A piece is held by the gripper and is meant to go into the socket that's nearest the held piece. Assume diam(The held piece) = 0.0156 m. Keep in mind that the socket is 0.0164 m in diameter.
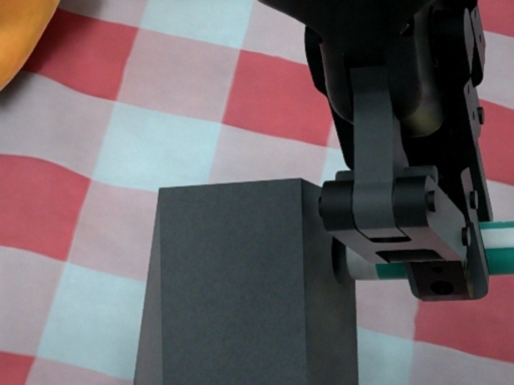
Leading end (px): (350, 255)
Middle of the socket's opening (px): (339, 257)
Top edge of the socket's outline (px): (337, 229)
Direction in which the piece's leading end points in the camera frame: [-0.96, 0.06, 0.28]
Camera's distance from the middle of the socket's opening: 48.5 cm
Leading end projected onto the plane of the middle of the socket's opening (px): (343, 255)
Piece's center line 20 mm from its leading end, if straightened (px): (417, 251)

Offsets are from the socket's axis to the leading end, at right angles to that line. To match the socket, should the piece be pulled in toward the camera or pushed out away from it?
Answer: Pulled in

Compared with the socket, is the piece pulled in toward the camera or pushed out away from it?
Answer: Pushed out

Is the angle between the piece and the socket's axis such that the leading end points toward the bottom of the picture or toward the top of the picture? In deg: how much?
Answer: 0.5° up

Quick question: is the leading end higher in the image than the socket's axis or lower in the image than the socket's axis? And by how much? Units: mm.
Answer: 0.3 mm higher
